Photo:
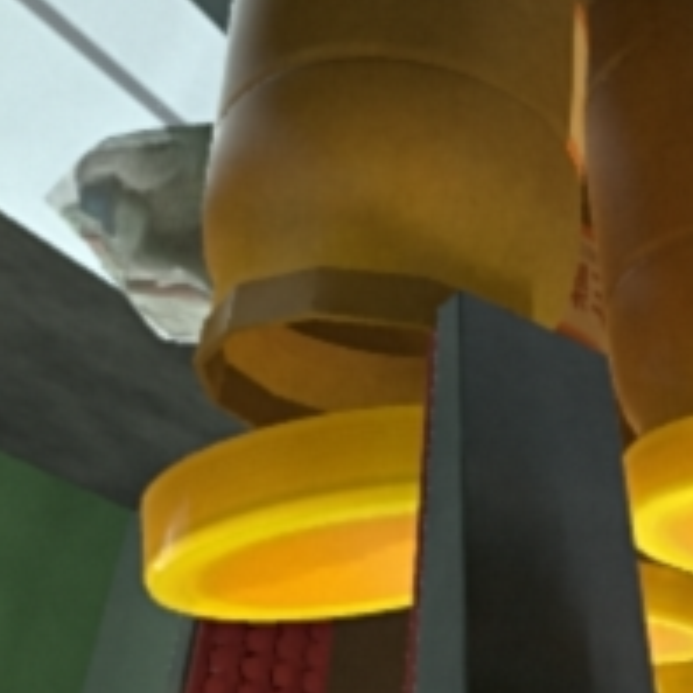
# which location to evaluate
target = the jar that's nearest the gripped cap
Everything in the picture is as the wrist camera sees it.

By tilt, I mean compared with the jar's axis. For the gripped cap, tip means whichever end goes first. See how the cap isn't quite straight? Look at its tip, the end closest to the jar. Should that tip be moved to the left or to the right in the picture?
Right
